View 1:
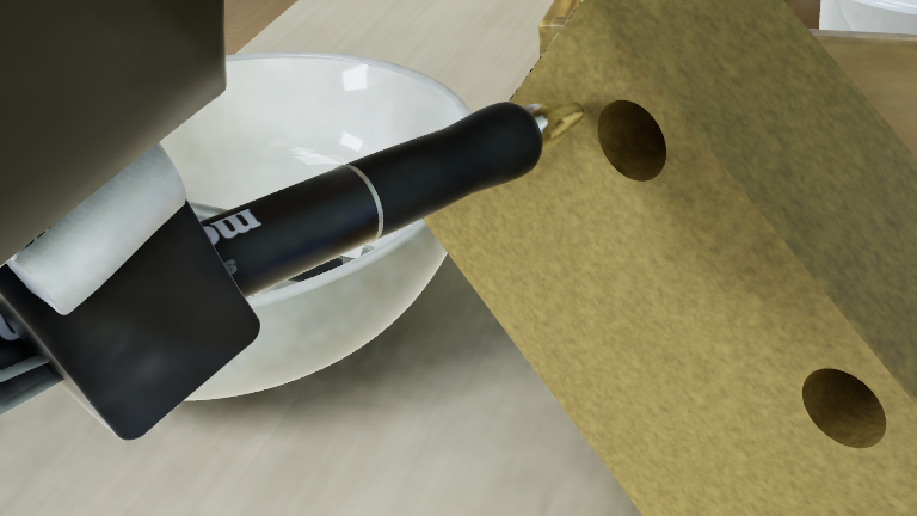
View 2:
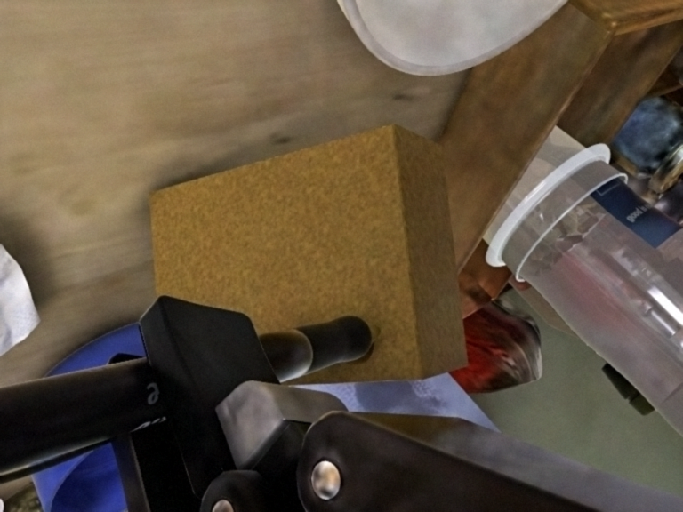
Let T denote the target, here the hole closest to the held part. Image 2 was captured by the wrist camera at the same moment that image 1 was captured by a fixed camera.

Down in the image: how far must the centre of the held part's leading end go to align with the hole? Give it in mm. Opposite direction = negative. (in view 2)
2.5

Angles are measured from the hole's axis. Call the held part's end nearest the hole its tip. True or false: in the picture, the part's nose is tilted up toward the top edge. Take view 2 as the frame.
True

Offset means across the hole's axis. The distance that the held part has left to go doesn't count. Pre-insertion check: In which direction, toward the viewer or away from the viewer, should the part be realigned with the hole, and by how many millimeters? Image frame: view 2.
Away from the viewer, 9.6 mm

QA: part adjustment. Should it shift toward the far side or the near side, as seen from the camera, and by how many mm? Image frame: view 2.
Far side, 9.6 mm

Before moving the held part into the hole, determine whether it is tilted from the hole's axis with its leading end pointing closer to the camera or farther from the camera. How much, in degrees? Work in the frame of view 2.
farther, 3 degrees
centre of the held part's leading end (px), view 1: [579, 110]
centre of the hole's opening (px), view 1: [631, 141]
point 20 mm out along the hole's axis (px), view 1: [547, 190]
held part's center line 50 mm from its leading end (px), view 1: [335, 212]
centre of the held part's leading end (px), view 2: [376, 330]
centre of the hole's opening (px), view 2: [353, 342]
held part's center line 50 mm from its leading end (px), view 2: [282, 355]
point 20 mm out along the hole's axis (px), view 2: [317, 347]
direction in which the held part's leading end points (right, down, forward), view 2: [0.47, -0.01, 0.88]
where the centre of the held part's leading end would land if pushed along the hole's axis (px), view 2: [379, 330]
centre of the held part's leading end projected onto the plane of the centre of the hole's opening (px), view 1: [587, 105]
